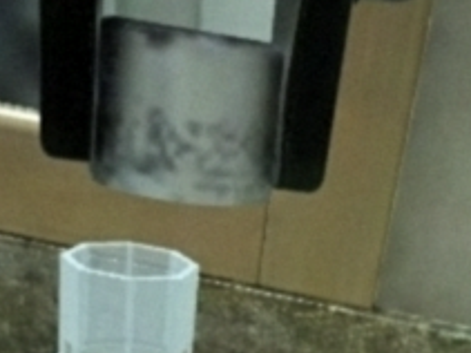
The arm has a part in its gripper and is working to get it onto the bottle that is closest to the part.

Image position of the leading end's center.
[181, 184]

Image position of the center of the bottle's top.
[131, 259]

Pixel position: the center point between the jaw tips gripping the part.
[183, 165]

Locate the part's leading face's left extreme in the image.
[87, 172]

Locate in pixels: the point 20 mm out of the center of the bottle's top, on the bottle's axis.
[137, 138]

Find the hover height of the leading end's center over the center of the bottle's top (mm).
15.0 mm

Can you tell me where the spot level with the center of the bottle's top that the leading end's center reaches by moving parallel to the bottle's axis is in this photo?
[174, 276]

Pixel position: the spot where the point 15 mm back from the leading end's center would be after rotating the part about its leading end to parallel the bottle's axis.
[189, 83]

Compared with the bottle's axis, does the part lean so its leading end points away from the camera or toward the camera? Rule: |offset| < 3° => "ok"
ok

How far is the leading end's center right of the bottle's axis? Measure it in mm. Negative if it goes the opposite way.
+7.3

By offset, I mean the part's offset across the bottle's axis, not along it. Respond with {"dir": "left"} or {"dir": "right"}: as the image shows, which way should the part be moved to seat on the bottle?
{"dir": "left"}

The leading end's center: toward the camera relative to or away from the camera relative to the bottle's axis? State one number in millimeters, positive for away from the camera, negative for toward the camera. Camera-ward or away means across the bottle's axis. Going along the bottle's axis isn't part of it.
-7.2

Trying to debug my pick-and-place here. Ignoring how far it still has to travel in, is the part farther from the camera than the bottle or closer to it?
Closer

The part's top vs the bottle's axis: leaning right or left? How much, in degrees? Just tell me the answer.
0°
